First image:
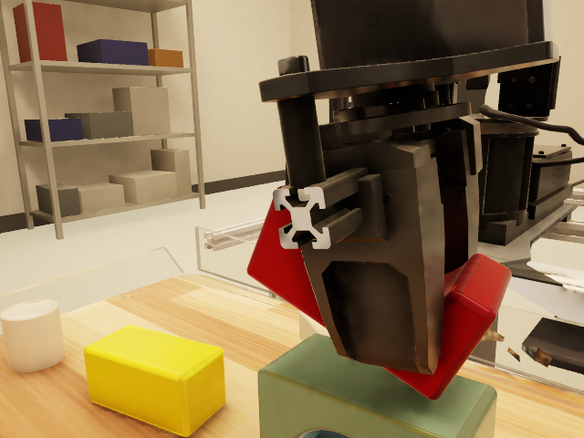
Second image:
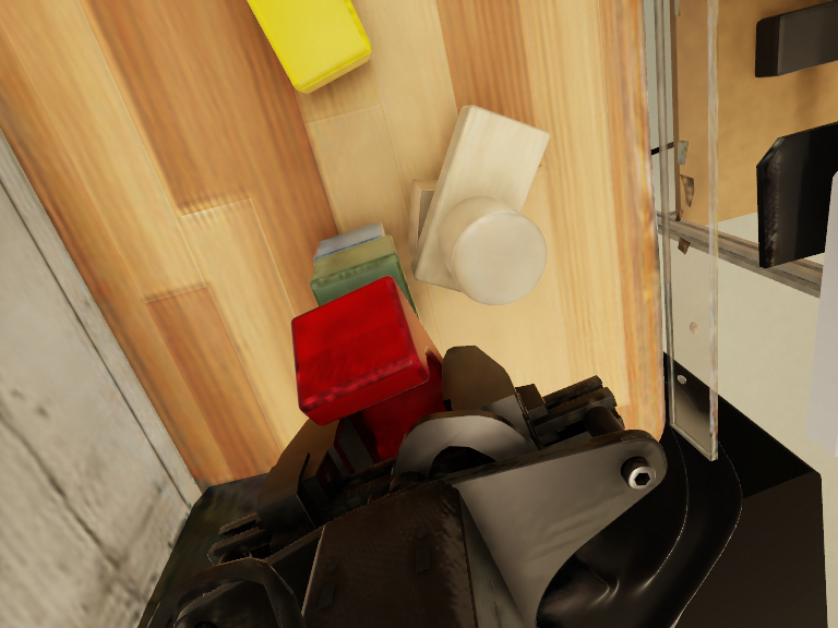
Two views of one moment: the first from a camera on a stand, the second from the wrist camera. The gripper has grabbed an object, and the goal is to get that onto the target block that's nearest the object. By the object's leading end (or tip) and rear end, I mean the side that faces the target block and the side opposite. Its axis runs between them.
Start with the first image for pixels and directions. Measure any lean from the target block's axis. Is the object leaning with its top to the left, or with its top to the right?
Top to the right
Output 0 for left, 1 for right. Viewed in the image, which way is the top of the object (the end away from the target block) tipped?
1
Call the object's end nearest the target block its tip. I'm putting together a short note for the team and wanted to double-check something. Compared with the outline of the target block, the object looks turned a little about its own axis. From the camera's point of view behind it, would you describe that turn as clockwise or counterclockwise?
Counterclockwise
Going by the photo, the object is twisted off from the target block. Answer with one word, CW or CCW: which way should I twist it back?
CW
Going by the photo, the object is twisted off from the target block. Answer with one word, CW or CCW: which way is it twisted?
CCW
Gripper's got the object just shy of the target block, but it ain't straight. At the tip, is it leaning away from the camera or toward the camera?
Away
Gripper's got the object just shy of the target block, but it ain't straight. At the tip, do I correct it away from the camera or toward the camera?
Toward
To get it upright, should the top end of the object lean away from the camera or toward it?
away
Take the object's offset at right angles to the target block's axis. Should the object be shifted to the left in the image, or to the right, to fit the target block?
It should be shifted to the right.
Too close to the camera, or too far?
Too far.
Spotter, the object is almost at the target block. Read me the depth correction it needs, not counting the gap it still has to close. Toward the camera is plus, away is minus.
+4.7 mm
